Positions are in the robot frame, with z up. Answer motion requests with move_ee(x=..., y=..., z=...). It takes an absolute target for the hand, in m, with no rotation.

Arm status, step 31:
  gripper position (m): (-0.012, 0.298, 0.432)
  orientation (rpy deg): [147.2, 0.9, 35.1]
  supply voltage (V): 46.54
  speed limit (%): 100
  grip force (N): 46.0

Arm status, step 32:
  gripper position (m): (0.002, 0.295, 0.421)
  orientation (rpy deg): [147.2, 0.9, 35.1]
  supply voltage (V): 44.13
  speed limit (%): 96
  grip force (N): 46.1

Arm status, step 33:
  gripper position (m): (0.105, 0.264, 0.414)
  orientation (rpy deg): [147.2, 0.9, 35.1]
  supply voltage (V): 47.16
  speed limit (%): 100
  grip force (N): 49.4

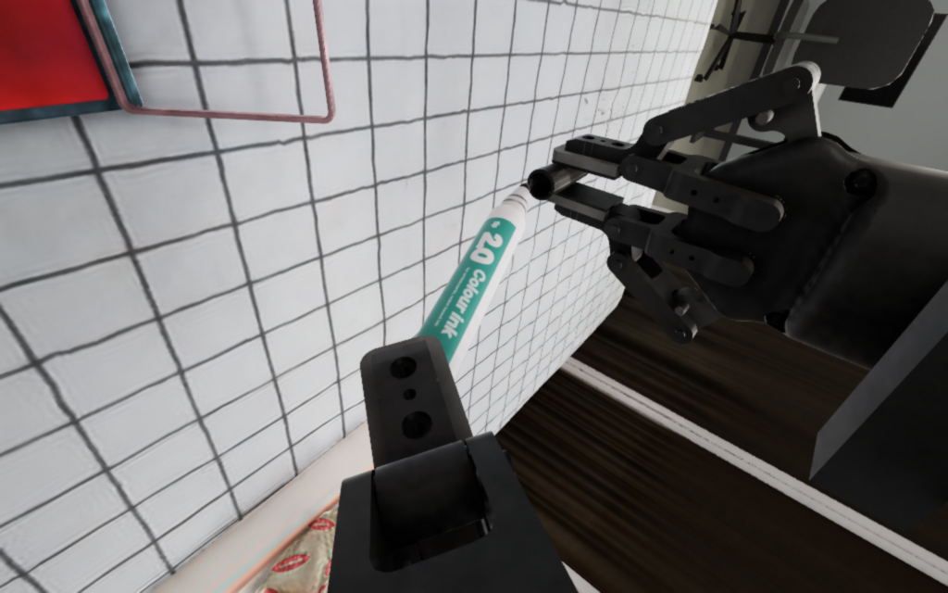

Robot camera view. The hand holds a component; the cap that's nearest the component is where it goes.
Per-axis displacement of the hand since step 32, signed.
(0.103, -0.031, -0.007)
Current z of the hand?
0.414 m
